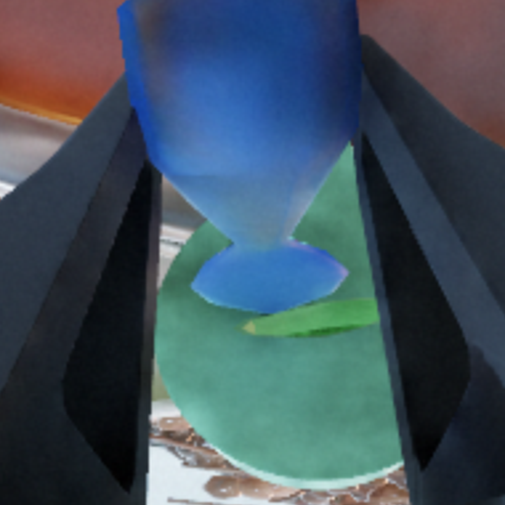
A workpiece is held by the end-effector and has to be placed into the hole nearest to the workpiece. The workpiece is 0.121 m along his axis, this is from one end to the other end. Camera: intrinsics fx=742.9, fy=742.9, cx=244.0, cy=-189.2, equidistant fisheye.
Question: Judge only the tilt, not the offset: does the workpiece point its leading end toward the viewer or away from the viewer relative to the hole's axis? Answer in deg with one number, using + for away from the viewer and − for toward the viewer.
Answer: 0
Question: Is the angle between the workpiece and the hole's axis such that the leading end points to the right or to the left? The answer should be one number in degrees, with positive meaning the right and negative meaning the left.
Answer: 0
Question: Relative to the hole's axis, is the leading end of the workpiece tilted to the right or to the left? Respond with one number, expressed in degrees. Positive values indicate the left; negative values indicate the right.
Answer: 0
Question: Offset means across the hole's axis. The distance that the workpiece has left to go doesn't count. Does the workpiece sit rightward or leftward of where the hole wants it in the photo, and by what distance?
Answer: Leftward, 11.8 mm
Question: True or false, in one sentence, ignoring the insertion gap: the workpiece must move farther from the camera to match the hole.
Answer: False, it must not move farther from the camera.
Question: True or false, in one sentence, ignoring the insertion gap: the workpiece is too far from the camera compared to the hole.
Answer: True, it is too far from the camera.
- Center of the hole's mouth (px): (324,319)
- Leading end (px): (273,307)
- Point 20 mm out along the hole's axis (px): (326,294)
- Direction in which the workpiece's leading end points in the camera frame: [0.06, 0.82, 0.57]
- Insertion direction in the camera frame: [0.07, 0.82, 0.57]
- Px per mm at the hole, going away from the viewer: 3.8
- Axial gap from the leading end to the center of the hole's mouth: 0.14 cm
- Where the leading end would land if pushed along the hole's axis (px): (273,308)
